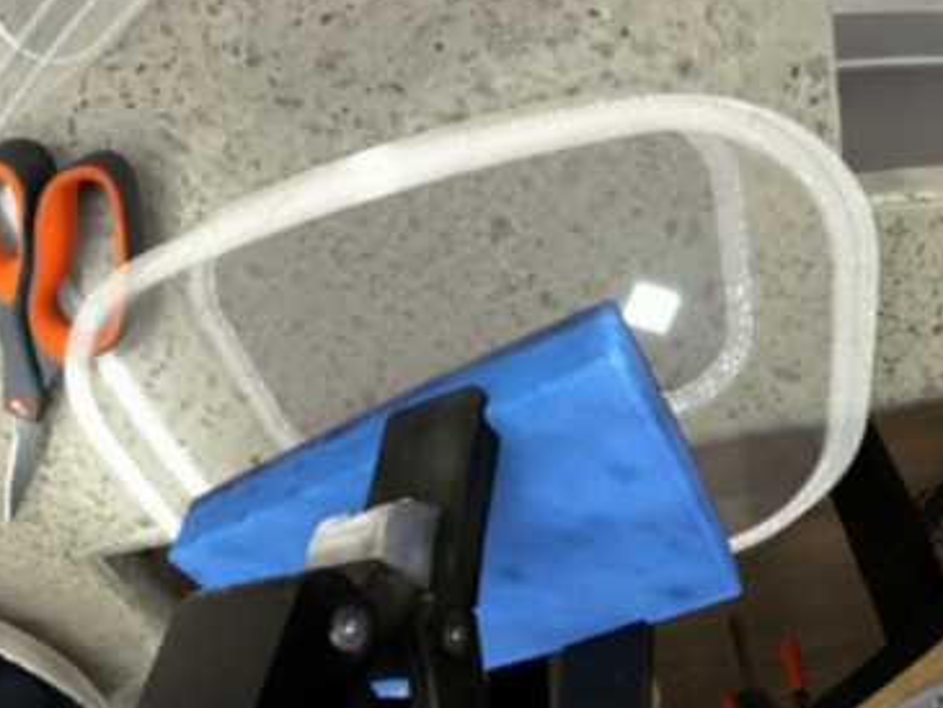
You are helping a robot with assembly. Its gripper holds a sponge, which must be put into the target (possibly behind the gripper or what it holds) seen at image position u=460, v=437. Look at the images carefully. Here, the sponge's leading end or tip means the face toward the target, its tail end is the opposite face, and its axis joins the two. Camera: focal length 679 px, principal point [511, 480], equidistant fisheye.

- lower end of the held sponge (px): [455, 514]
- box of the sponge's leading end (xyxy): [189, 292, 727, 642]
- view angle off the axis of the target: 41 degrees
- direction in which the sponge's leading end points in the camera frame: [0.00, -0.71, 0.70]
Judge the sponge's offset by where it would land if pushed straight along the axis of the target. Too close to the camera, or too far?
Too far.
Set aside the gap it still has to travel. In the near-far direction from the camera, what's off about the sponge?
It's too far from the camera.
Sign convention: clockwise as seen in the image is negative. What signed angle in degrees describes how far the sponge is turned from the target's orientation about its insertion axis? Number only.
14
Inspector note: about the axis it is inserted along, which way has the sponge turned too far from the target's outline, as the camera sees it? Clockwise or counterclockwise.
counterclockwise
